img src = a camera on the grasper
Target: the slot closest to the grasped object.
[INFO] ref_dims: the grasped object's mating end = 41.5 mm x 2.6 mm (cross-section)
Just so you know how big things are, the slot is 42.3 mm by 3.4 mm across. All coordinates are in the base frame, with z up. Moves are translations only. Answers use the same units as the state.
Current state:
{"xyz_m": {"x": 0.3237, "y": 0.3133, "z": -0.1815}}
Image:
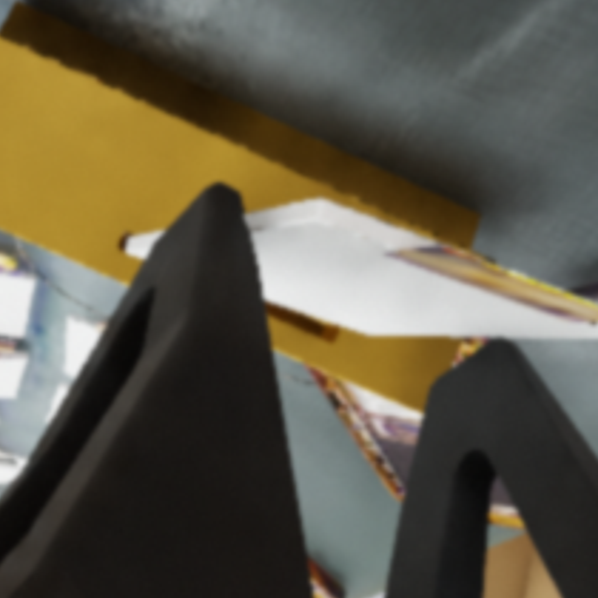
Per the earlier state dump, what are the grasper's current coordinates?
{"x": 0.3237, "y": 0.3133, "z": -0.1815}

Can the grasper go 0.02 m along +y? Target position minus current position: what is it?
{"x": 0.0000, "y": 0.0200, "z": 0.0000}
